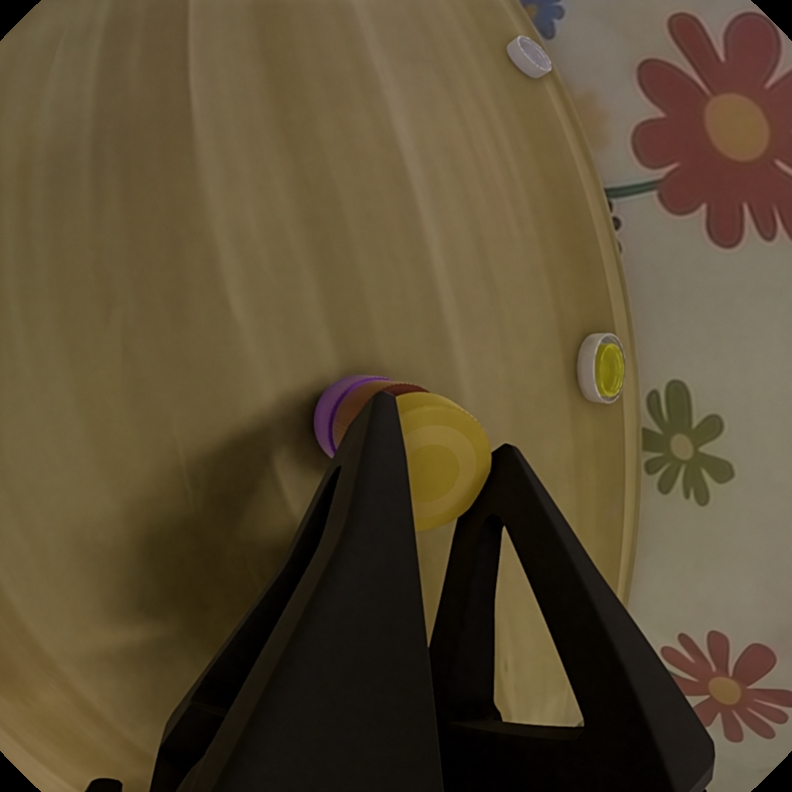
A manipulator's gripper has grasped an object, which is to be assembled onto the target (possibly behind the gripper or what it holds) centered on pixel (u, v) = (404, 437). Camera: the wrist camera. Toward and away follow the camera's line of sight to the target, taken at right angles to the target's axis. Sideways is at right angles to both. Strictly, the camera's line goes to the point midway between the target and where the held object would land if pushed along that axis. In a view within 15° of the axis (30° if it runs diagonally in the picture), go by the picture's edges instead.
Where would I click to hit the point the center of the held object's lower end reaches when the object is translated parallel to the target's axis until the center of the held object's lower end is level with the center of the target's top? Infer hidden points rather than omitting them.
(388, 443)
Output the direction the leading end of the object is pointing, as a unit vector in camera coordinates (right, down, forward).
[-0.24, -0.24, 0.94]
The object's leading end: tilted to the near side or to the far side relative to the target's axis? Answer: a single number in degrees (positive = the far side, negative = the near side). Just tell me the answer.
8
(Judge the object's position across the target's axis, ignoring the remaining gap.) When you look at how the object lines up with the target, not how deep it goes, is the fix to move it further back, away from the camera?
Yes
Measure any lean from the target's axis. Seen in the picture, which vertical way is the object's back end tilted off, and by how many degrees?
Down, 14°
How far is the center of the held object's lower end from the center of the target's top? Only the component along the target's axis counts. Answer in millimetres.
14 mm
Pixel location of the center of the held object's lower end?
(415, 454)
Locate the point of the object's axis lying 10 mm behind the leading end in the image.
(429, 473)
